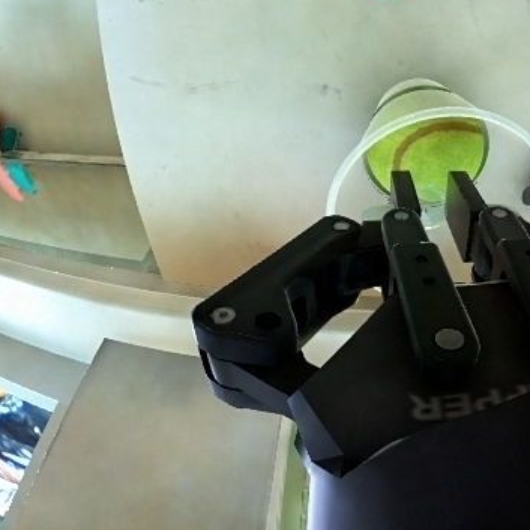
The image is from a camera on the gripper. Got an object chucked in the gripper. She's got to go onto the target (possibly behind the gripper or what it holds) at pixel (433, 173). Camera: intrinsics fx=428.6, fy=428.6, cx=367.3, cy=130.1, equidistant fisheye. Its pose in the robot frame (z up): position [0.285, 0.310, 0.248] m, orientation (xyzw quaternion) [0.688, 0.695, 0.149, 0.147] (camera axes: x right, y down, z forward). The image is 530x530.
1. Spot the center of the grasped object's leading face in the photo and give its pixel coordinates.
(424, 204)
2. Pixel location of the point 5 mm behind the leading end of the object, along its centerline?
(426, 210)
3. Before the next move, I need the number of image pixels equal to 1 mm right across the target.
2.1
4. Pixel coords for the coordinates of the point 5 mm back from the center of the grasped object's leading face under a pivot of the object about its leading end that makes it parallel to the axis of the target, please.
(426, 211)
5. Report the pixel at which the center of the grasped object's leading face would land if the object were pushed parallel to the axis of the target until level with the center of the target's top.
(418, 171)
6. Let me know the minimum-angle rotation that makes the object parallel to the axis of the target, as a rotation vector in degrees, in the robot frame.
[1, 5, 0]
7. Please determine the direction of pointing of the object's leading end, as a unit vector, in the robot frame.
[0.09, -0.02, -1.00]
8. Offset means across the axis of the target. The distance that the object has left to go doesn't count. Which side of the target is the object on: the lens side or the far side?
the lens side
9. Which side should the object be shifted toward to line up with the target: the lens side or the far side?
the far side
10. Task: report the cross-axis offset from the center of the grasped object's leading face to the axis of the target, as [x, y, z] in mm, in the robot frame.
[1.1, 7.4, 0.0]
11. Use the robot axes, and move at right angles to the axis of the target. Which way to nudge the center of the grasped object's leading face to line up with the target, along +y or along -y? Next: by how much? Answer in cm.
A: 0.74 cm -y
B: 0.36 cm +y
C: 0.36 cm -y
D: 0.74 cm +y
D
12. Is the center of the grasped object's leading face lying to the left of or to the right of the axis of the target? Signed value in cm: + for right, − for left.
-0.68
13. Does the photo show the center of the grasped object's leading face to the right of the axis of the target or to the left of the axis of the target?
left
